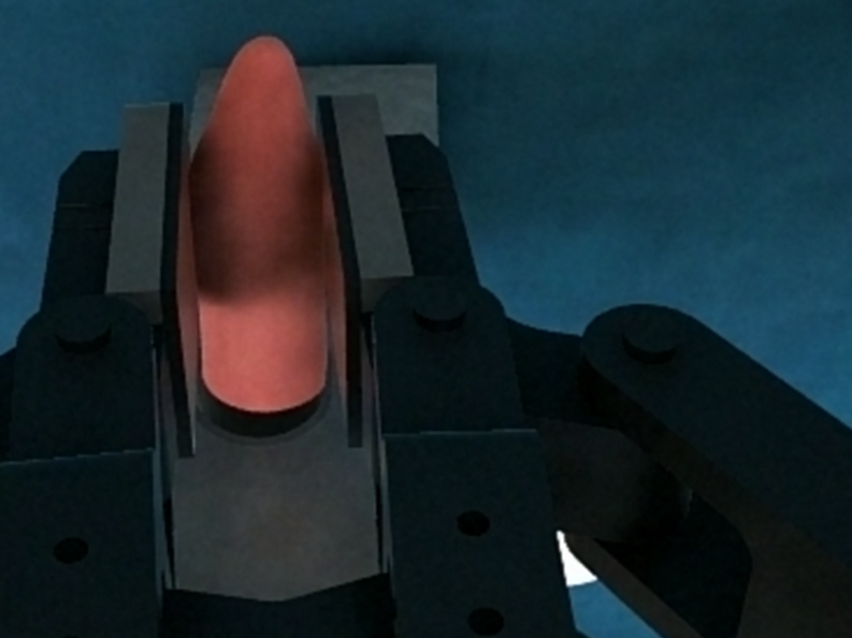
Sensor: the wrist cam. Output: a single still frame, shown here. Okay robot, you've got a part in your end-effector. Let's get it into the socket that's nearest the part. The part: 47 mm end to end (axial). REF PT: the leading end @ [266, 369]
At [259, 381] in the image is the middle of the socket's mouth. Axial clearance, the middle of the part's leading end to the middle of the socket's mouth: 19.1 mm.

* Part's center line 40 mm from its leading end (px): [255, 89]
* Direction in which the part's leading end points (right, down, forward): [-0.01, 0.79, 0.61]
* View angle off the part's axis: 48.9°
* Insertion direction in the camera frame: [0.06, 0.63, 0.77]
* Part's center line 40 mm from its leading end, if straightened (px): [227, 142]
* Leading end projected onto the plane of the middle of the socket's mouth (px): [280, 453]

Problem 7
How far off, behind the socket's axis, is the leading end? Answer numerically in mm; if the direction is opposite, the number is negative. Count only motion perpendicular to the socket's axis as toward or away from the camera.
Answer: -12.3

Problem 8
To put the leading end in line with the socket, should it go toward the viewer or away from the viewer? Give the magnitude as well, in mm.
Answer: Away, 12.3 mm

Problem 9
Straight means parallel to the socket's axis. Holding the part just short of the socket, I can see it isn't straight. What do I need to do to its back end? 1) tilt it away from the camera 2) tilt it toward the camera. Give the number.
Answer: 2

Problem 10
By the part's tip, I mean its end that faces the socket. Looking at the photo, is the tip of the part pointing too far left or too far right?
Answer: It's pointing too far left.

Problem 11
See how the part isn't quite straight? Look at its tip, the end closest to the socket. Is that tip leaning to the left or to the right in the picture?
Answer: Left
